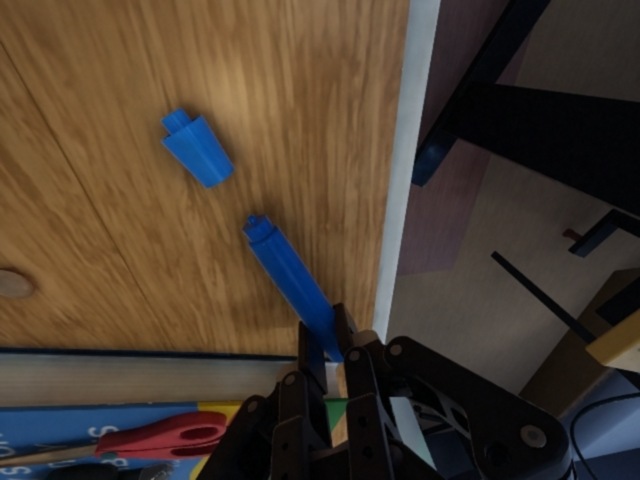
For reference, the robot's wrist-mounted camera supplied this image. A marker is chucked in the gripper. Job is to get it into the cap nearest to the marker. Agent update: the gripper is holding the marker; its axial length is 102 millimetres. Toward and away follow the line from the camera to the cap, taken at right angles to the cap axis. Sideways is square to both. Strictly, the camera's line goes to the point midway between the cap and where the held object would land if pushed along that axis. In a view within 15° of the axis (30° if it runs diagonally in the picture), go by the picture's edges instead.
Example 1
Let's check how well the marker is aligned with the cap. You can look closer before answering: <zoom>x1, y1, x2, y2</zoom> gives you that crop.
<zoom>180, 130, 360, 310</zoom>
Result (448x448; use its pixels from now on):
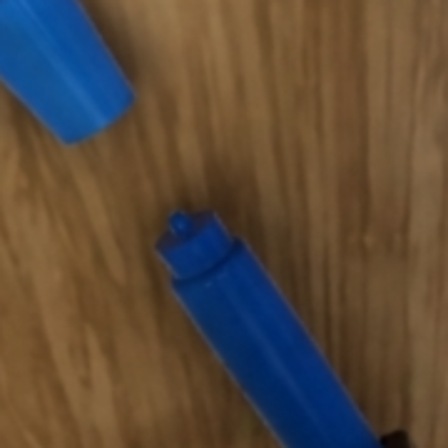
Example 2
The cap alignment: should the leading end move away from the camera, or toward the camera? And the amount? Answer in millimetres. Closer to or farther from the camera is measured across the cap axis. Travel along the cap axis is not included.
Away, 3.6 mm
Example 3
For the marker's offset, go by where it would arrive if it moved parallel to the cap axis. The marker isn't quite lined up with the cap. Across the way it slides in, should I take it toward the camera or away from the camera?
away
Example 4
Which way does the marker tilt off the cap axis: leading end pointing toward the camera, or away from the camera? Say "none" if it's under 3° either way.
Away
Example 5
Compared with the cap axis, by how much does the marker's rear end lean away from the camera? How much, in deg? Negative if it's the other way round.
-5
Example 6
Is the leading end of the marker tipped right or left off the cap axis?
Right
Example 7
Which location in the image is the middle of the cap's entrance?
(99, 118)
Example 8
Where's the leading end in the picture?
(173, 213)
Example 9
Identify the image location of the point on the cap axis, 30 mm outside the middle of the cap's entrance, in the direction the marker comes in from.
(201, 250)
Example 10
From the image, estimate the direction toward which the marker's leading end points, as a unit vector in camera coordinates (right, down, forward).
[-0.44, -0.77, -0.47]
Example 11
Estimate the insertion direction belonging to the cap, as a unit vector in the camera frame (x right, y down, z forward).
[-0.44, -0.70, -0.55]
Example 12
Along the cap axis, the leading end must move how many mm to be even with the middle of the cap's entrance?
19.3 mm
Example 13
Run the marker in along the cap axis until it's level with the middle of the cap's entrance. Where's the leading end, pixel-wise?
(102, 123)
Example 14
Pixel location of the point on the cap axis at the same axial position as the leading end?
(168, 207)
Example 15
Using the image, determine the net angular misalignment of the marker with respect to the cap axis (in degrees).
6°
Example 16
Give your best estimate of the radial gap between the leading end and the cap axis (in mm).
3.6 mm
